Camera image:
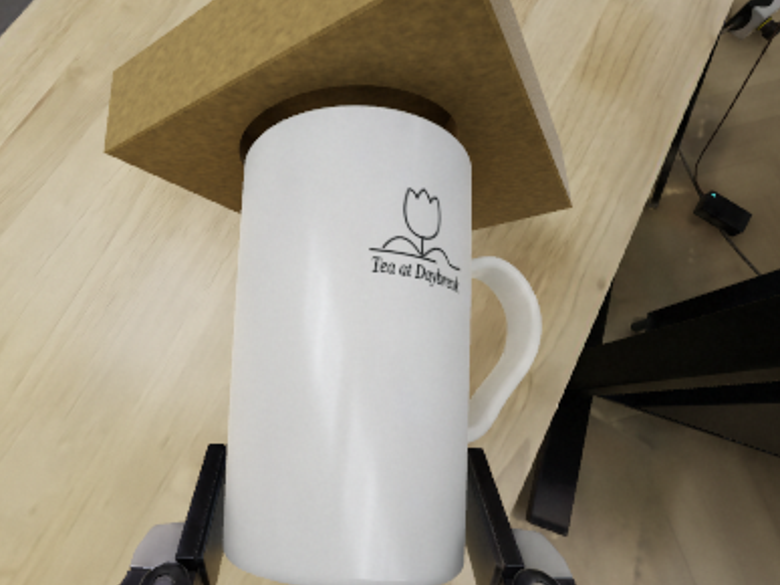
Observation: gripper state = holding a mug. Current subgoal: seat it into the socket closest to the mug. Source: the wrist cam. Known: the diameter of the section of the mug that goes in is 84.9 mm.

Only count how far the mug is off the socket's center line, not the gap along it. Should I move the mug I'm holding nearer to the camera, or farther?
I should move it farther.
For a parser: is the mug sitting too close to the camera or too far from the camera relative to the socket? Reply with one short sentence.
It is too close to the camera.
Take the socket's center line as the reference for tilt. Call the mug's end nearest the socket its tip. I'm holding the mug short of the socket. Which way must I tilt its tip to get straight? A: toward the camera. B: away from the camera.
A
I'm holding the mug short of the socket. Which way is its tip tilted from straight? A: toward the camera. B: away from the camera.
B
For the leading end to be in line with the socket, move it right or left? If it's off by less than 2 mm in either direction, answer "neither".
left
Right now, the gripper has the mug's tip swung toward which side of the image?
Right
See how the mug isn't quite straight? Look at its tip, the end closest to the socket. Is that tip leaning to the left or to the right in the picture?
Right
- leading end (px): (356,179)
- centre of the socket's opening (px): (348,157)
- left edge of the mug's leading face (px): (248,179)
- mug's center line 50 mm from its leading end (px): (351,303)
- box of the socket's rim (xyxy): [239, 85, 460, 202]
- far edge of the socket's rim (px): (351,203)
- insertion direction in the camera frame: [-0.03, -0.96, 0.27]
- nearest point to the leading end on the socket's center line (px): (350,188)
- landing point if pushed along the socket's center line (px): (354,147)
